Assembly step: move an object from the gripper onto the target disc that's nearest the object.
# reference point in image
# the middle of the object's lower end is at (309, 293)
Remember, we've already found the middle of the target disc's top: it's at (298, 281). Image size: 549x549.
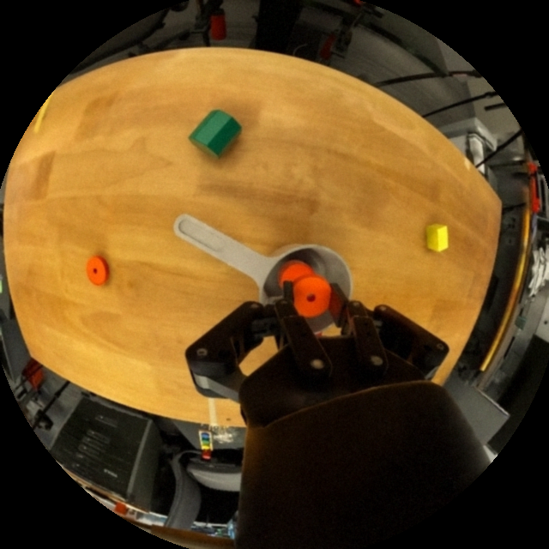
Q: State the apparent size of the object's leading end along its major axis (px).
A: 43 px
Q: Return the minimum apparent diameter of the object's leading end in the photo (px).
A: 38 px
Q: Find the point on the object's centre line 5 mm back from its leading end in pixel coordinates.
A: (309, 295)
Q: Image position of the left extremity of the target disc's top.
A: (280, 282)
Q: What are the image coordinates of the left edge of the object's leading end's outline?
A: (287, 292)
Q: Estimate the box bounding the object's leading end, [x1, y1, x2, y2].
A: [287, 273, 330, 311]
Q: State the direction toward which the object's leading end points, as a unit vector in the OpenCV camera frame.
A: [0.02, -0.36, 0.93]
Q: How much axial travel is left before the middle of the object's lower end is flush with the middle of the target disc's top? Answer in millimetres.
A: Can't tell exactly at this size: roughly 31 to 52 mm. A closer look would settle it.
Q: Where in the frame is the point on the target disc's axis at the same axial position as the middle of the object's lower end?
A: (308, 293)
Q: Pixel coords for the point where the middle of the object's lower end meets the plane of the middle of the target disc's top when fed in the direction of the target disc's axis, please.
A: (299, 281)
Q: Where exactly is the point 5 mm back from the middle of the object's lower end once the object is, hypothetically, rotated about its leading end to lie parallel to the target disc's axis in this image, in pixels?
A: (310, 295)
